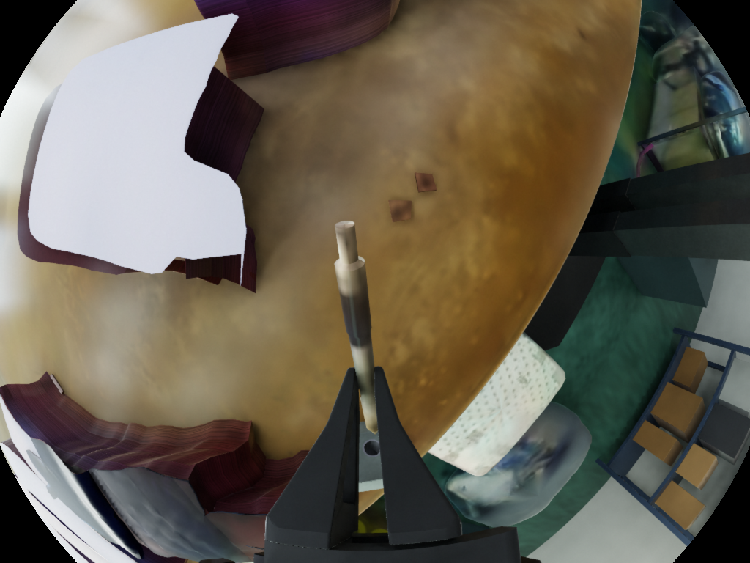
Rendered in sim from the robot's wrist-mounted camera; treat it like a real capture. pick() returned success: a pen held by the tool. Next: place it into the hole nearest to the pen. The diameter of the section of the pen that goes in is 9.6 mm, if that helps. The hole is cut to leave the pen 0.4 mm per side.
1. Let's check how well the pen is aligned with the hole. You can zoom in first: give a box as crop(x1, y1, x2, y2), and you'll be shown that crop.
crop(320, 380, 420, 480)
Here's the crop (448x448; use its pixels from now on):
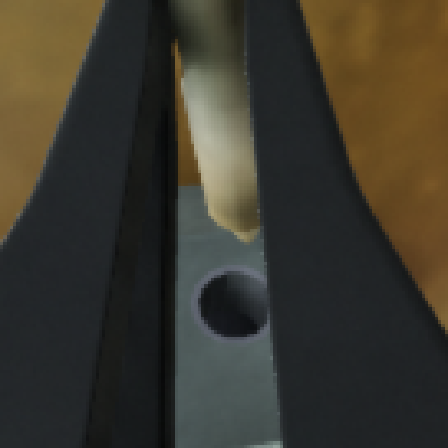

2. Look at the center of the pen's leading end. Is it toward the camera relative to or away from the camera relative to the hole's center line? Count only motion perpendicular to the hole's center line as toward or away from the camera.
Away

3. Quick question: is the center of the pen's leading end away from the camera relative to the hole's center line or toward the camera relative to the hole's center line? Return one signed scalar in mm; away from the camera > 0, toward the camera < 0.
10

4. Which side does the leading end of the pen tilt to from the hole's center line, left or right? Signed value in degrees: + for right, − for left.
8

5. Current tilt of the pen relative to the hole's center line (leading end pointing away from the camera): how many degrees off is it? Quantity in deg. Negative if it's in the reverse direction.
-2

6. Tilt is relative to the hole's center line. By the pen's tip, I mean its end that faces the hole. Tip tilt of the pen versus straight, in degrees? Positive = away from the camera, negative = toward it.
-2°
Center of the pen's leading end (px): (248,240)
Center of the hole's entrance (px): (235,304)
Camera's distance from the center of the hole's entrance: 18.5 cm
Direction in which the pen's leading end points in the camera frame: [0.07, 0.82, 0.57]
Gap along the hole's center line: 1 mm
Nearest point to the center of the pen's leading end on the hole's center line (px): (235,303)
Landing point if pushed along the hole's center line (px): (248,241)
